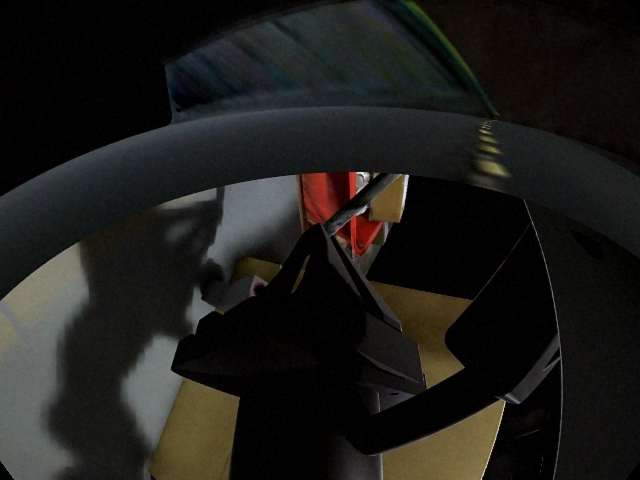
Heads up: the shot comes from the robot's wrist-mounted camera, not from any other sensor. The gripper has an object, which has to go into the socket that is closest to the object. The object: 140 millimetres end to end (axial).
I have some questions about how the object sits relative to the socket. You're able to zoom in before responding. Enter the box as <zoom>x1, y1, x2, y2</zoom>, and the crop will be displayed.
<zoom>220, 230, 320, 330</zoom>
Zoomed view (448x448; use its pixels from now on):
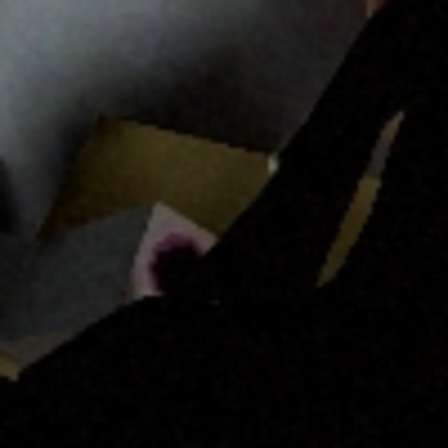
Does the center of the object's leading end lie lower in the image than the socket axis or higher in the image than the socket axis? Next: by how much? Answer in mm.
higher, 10 mm
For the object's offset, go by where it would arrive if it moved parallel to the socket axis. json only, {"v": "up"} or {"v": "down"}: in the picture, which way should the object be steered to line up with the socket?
{"v": "down"}
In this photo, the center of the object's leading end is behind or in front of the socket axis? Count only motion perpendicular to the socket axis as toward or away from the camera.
behind
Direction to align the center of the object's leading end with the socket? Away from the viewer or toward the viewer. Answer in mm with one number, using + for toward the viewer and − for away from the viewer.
6
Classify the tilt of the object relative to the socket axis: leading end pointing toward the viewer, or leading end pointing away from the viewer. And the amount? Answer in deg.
Can't tell exactly from this view: somewhere between 39° toward and 7° toward. I'd look again from closer, or from another side.
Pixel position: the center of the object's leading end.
x=284, y=173
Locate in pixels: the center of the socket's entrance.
x=180, y=272
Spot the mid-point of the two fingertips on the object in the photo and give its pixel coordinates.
x=440, y=13
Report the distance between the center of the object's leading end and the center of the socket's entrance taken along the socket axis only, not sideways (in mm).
26 mm
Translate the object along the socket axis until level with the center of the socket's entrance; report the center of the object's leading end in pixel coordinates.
x=191, y=204
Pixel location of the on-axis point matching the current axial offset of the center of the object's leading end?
x=274, y=248
